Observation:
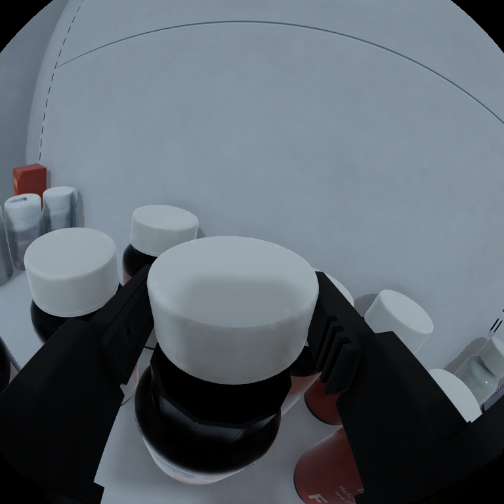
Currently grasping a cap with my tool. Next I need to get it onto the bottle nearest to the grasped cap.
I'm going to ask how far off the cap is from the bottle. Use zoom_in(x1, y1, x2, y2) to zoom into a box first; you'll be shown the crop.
zoom_in(80, 204, 380, 504)
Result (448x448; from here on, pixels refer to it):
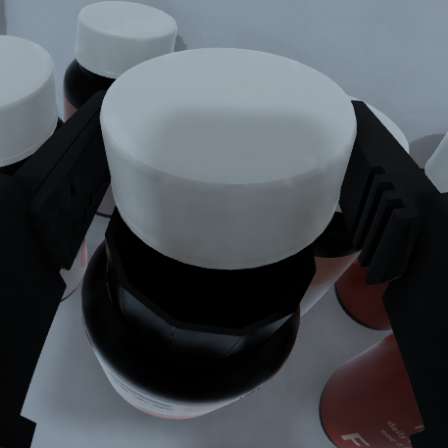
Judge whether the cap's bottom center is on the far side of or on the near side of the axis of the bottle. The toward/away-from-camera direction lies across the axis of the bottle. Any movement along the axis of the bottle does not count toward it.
Far side
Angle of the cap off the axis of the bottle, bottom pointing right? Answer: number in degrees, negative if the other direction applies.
11
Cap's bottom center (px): [226, 171]
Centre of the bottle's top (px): [215, 237]
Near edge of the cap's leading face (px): [194, 265]
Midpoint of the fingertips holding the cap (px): [228, 129]
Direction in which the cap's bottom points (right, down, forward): [-0.08, 0.90, 0.42]
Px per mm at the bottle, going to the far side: 4.0
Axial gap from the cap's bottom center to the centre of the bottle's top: 6.0 mm
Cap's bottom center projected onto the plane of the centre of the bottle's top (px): [220, 190]
